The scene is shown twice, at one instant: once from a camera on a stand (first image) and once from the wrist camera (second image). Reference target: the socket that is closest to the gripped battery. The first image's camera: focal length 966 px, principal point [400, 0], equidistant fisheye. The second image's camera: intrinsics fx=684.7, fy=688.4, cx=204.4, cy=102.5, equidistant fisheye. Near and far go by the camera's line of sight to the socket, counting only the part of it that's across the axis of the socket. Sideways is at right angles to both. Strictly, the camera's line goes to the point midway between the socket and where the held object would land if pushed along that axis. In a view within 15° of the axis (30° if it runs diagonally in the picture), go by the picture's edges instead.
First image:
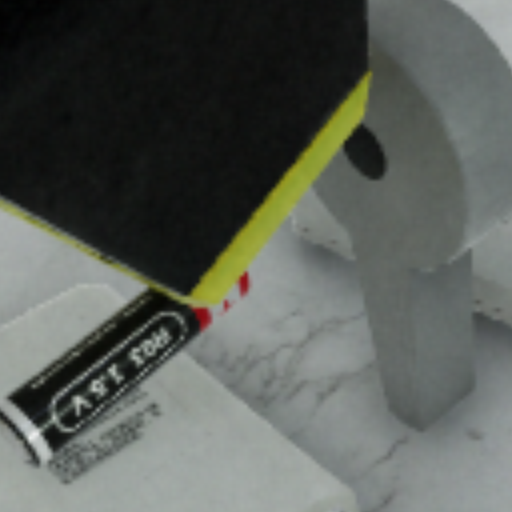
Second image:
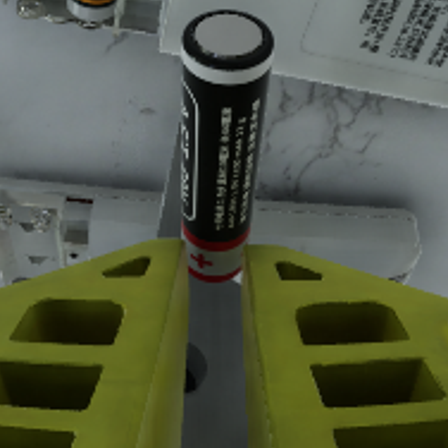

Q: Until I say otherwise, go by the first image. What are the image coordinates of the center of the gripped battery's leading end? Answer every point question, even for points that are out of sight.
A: [232, 263]
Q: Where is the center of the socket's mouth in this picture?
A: [363, 150]
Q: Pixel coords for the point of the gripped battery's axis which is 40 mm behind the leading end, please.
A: [36, 421]
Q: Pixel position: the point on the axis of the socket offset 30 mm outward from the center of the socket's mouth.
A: [217, 238]
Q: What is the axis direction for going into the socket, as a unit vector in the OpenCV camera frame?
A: [0.71, -0.36, 0.61]
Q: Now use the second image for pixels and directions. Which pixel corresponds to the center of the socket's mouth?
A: [177, 366]
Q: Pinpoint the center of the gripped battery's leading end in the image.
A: [213, 260]
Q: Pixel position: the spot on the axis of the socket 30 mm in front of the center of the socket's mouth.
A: [211, 288]
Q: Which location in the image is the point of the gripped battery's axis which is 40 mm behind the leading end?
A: [226, 66]
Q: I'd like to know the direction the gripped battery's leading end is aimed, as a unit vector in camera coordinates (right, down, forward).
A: [-0.03, 0.72, 0.70]
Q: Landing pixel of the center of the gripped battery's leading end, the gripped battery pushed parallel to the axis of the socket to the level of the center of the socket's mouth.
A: [181, 337]
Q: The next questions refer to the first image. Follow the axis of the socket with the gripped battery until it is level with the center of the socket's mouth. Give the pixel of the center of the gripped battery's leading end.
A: [366, 179]
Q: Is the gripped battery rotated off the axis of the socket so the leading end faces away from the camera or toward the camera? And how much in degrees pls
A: Away, 7.7 degrees
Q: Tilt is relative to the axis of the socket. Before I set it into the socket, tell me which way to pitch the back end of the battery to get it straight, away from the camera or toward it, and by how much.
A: Away from the camera by 7.7°
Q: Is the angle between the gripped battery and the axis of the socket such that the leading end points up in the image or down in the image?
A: Up
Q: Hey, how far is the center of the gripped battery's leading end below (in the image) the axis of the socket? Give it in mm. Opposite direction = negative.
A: +4.4
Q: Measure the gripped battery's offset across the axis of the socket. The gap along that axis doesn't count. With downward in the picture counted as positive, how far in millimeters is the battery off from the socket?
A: +4.4 mm
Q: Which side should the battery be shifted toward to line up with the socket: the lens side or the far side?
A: the lens side
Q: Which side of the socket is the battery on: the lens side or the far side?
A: the far side
